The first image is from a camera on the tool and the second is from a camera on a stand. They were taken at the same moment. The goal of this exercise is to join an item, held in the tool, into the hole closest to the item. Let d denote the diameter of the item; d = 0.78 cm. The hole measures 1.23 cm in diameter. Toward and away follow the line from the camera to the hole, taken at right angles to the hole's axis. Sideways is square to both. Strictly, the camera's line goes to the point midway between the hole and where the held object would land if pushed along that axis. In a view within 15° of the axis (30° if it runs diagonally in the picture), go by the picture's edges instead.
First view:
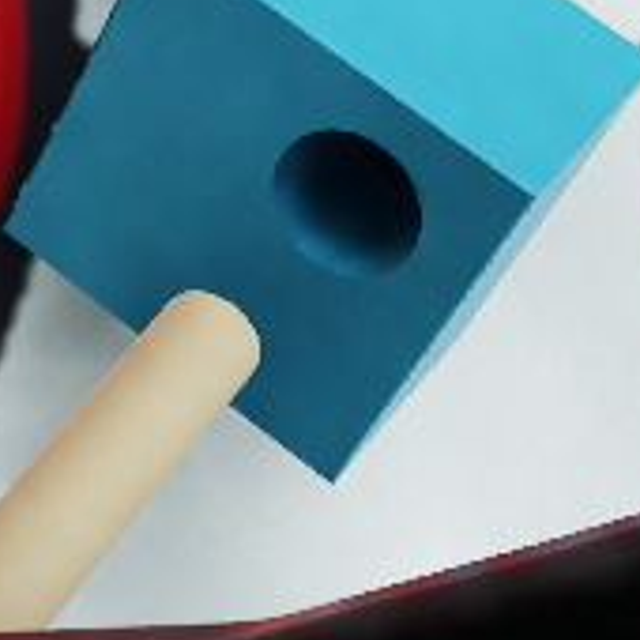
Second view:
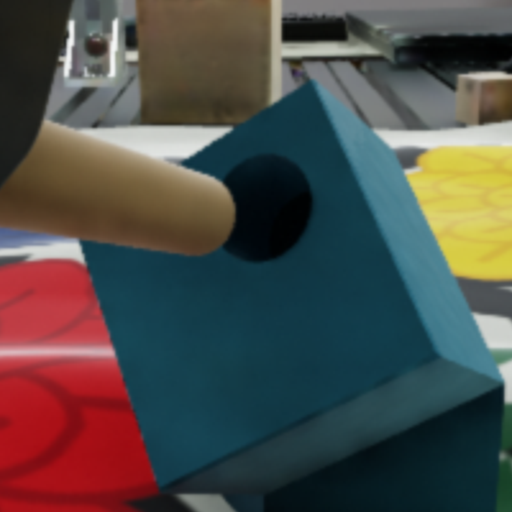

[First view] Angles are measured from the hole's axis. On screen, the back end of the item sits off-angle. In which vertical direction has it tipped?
Down

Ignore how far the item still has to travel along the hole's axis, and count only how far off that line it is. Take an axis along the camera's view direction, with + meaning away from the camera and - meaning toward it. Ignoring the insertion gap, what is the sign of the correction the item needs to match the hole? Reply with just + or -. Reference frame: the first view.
-

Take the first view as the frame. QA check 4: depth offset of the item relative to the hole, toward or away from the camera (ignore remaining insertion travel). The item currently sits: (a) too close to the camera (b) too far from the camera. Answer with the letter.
b

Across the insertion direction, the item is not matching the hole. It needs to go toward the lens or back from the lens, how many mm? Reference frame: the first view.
Toward the lens, 5.0 mm.

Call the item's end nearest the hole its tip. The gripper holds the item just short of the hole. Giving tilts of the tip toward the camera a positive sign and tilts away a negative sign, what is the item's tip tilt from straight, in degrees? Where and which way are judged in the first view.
+11°

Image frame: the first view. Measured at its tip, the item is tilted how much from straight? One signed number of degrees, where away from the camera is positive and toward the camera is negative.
-11°

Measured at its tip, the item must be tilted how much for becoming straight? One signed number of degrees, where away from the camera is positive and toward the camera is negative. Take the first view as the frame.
+11°
